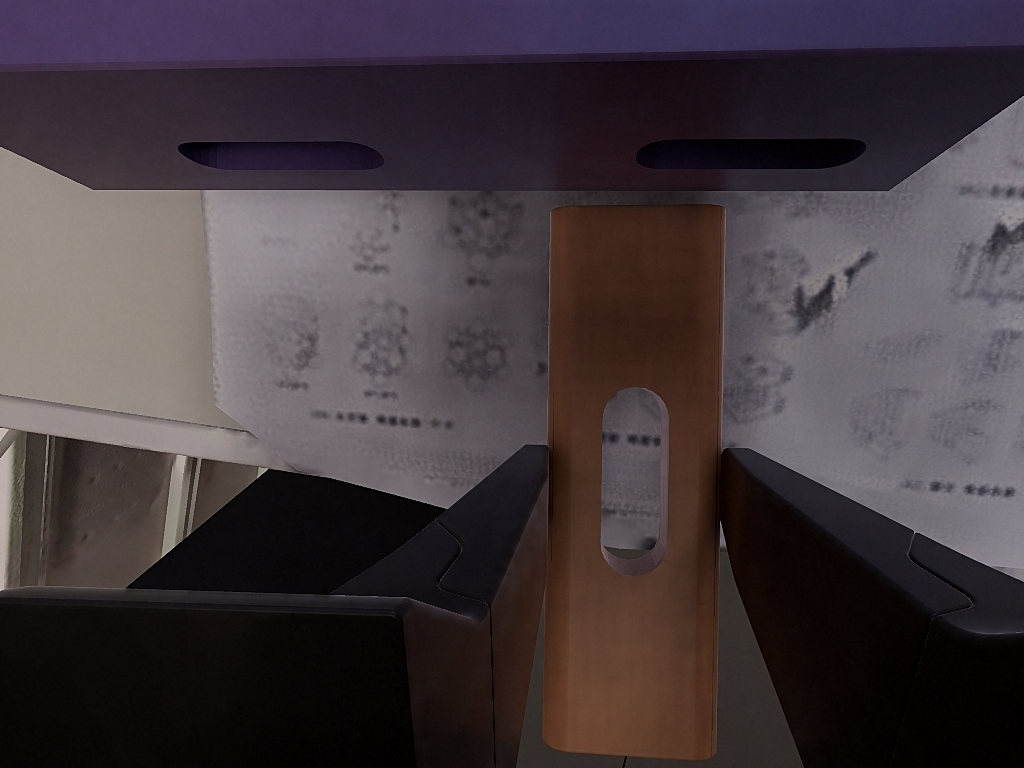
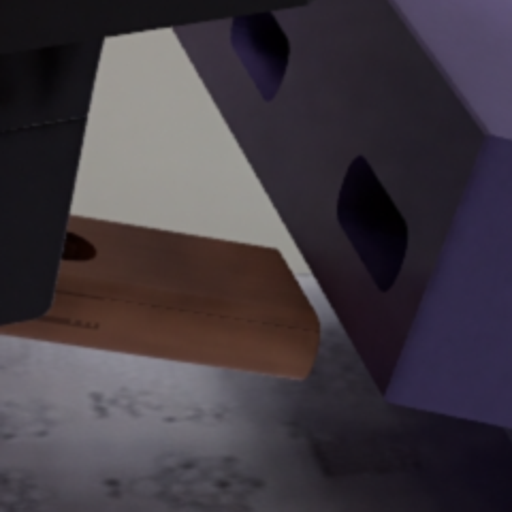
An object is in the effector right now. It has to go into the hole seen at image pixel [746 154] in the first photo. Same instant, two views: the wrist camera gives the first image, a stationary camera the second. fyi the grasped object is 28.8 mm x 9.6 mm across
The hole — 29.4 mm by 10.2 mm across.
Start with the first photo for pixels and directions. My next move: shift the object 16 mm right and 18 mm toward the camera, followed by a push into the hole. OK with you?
Not yet. Swing the object's rear end 3 degrees toward the camera, pivoting on its leading end. Then make that move, and push it straight in.
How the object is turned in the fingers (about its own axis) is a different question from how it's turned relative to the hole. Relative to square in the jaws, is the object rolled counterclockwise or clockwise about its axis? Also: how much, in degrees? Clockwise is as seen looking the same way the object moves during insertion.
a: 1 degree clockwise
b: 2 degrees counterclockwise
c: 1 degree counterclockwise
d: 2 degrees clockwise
b
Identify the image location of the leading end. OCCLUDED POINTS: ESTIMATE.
(636, 212)
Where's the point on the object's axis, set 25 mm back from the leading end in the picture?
(633, 361)
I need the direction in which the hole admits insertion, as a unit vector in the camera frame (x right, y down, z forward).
[0.03, -1.00, 0.04]
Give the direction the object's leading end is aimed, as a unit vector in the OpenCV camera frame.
[0.01, -1.00, -0.01]
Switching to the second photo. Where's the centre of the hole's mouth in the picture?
(371, 222)
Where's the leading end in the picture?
(288, 313)
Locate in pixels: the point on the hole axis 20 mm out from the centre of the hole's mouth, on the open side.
(233, 190)
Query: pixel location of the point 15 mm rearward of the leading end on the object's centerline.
(186, 297)
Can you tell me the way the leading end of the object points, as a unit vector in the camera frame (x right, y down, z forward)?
[0.89, 0.16, 0.44]
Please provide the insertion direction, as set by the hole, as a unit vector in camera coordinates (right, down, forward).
[0.87, 0.21, 0.44]
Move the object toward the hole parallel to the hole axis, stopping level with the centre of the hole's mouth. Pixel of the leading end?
(298, 315)
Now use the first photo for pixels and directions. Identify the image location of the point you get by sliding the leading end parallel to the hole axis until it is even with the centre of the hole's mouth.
(636, 203)
